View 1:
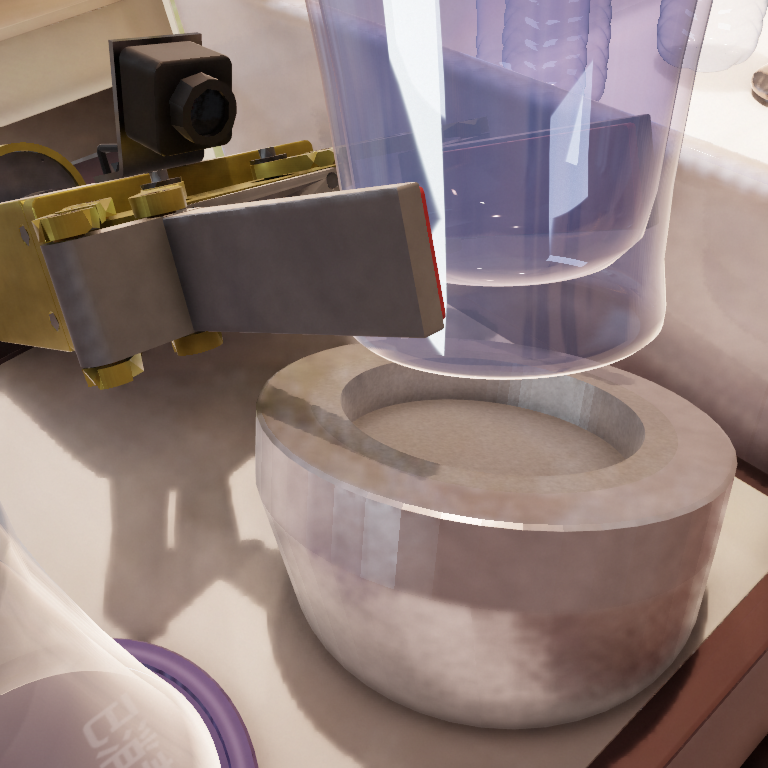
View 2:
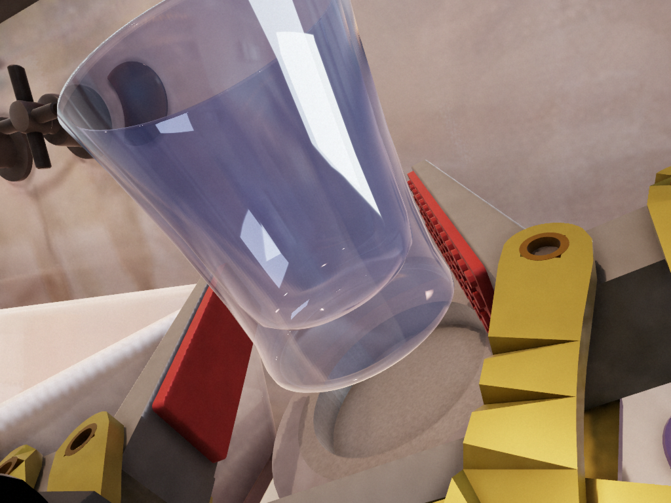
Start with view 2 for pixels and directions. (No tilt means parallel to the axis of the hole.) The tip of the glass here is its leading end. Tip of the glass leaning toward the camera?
No

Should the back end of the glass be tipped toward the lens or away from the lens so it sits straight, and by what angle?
Away from the lens, 5°

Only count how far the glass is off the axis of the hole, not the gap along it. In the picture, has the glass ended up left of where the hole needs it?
No

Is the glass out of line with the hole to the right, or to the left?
right

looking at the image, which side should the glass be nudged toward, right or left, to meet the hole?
left

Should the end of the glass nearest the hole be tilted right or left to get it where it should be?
right
